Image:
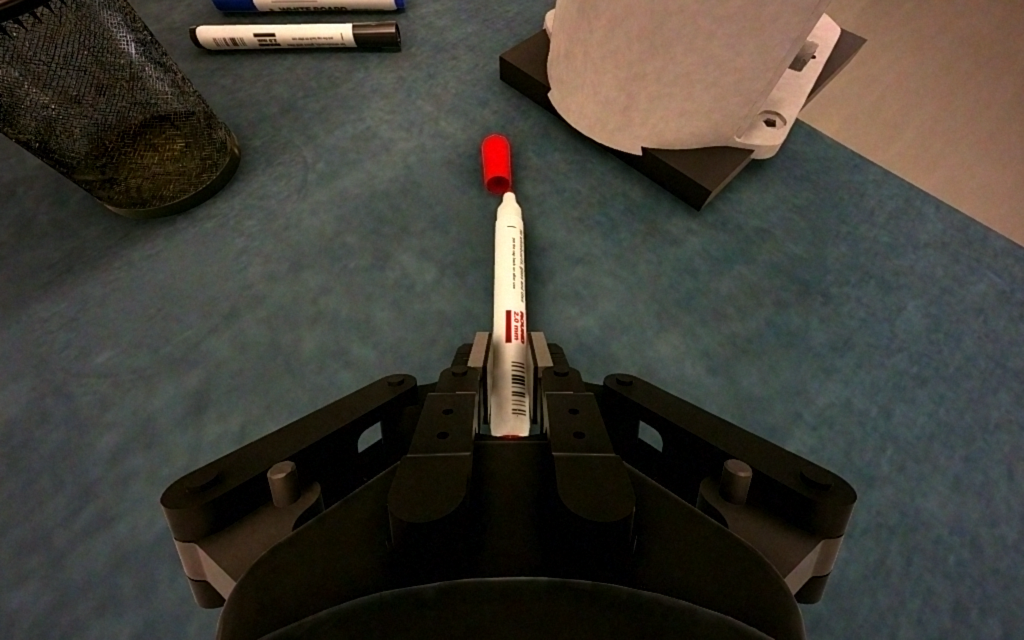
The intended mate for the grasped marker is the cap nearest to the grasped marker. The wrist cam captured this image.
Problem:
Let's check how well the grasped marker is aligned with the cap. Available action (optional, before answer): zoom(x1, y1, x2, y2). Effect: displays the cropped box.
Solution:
zoom(440, 90, 560, 210)
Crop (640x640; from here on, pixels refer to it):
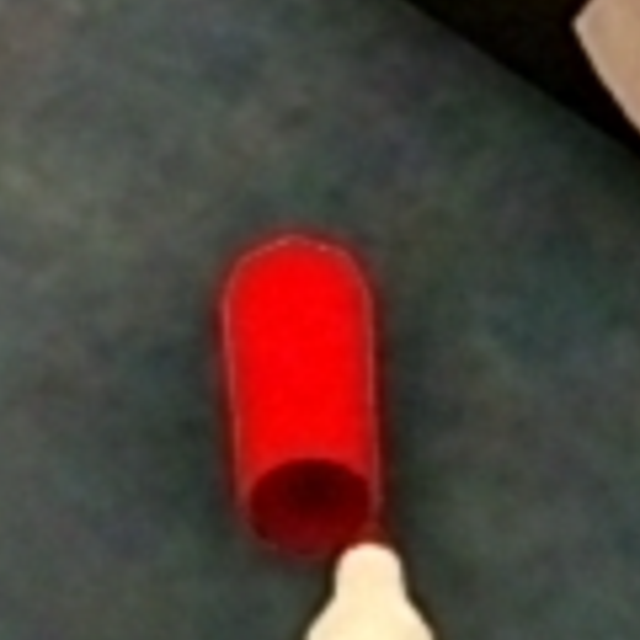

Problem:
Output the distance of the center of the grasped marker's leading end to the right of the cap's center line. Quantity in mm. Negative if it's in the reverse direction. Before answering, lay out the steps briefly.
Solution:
Leading end at (369, 528), cap at (310, 505)
Gap along the axis ≈ 11.2 mm
Pushed straight in, it lands at (362, 448)
Its miss has a component of 56.1 px right
Scale that way ≈ 9.14 px/mm
Offset = 56.1 / 9.14 = 6.1 mm
Answer: 6.1

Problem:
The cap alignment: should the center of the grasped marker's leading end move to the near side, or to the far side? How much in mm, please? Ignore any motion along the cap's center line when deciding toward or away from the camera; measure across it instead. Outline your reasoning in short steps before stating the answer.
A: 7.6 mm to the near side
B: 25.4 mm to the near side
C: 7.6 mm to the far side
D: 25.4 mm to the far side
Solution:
Leading end at (369, 528), cap at (310, 505)
Gap along the axis ≈ 11.2 mm
Pushed straight in, it lands at (362, 448)
Its miss has a component of 52.3 px to the near side
Scale that way ≈ 6.9 px/mm
Offset = 52.3 / 6.9 = 7.6 mm
Answer: C

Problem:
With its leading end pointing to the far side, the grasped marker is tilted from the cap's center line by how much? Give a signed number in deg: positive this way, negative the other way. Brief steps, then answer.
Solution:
Leading end at (369, 528)
10 mm back along its center line: (369, 598)
If it were straight, that would be at (375, 602)
The difference has a component of 4.6 px to the near side
At about 6.76 px/mm, that's 4.6 / 6.76 = 0.7 mm
Its tail end leans asin(0.7 / 10) = 4° that way, so its leading end points to the far side
Answer: 4
